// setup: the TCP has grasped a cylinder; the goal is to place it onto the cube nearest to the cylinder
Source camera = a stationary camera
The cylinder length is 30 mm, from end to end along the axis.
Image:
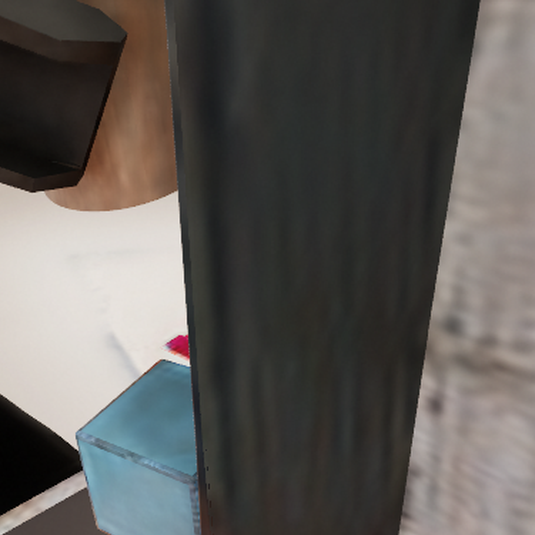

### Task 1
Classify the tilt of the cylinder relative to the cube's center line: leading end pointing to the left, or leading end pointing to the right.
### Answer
right

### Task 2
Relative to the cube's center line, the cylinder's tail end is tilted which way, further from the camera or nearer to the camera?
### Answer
nearer

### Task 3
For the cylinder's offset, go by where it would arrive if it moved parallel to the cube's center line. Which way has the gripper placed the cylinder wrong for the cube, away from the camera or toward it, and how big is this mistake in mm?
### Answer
Away from the camera, 9.1 mm.

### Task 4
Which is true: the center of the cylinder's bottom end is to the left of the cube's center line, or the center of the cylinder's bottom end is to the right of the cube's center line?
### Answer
left
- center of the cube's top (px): (175, 412)
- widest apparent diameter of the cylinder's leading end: 175 px
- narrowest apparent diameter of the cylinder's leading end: 77 px
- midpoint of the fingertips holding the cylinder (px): (132, 56)
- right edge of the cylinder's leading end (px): (213, 146)
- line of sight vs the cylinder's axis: 66°
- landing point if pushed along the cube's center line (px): (157, 387)
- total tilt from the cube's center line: 6°
